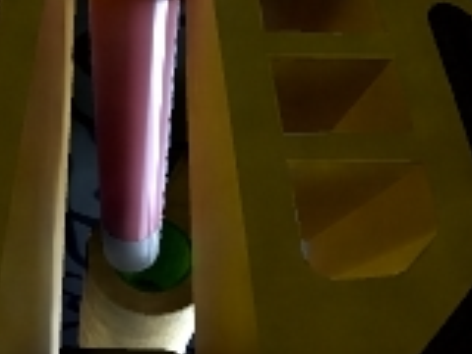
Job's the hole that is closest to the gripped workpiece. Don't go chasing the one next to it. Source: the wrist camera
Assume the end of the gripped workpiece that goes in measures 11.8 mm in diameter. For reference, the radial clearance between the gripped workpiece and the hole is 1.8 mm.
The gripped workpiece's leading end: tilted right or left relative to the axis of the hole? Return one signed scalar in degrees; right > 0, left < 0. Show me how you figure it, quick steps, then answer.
Leading end at [130, 249]
50 mm back along its center line: [132, 116]
If it were straight, that would be at [157, 114]
The difference has a component of 23.8 px left
At about 6.45 px/mm, that's 23.8 / 6.45 = 3.7 mm
Its tail end leans asin(3.7 / 50) = 4° that way, so its leading end points right
Answer: 4
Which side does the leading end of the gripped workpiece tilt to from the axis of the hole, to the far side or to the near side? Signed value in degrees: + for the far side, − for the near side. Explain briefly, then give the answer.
Leading end at [130, 249]
50 mm back along its center line: [132, 116]
If it were straight, that would be at [157, 114]
The difference has a component of 6.9 px to the near side
At about 5.34 px/mm, that's 6.9 / 5.34 = 1.3 mm
Its tail end leans asin(1.3 / 50) = 1° that way, so its leading end points to the far side
Answer: 1
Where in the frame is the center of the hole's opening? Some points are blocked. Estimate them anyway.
[152, 254]
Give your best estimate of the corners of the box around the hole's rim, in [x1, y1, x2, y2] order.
[115, 221, 190, 288]
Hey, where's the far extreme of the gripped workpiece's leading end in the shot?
[136, 225]
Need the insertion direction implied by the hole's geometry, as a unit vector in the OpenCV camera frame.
[-0.09, 0.63, 0.77]
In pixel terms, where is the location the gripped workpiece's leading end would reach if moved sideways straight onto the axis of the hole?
[154, 249]
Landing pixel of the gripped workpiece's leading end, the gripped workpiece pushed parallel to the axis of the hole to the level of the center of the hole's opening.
[130, 253]
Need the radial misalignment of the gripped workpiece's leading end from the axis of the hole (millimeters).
4.7 mm
